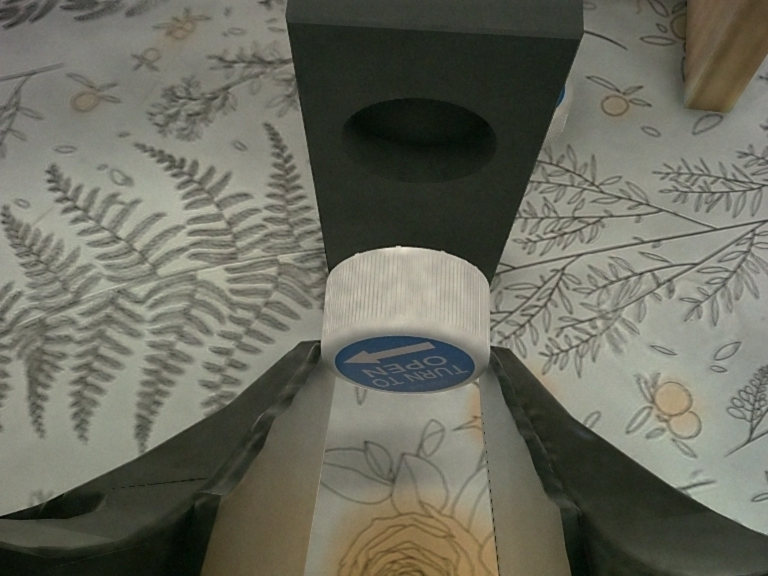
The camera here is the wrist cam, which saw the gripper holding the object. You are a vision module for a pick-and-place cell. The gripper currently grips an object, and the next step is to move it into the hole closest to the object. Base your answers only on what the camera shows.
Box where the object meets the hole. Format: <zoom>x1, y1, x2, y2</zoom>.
<zoom>240, 60, 630, 450</zoom>
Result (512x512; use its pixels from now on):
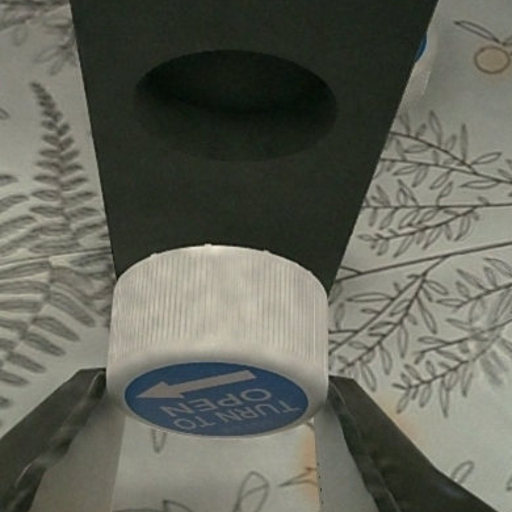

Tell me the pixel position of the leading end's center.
(220, 300)

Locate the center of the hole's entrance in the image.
(233, 111)

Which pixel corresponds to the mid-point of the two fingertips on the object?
(219, 336)

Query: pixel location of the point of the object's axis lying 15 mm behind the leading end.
(216, 398)

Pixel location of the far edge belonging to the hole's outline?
(230, 161)

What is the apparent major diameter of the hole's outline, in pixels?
206 px

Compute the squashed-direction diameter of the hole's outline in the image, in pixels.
111 px

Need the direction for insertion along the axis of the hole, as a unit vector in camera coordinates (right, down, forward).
[0.07, -0.93, 0.36]

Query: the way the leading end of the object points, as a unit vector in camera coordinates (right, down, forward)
[0.05, -0.87, 0.49]

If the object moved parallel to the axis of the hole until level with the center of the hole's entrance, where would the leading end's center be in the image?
(232, 110)

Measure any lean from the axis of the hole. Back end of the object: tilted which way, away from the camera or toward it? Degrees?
Toward the camera, 8°

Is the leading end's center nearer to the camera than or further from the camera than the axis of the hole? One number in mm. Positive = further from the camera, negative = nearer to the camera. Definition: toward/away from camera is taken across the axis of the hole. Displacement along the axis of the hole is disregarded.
0

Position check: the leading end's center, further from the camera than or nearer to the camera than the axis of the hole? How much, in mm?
0 mm

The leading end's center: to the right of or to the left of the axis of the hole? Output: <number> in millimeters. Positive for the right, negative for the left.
0

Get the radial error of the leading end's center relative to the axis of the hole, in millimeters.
0 mm

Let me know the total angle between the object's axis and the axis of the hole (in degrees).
8 degrees
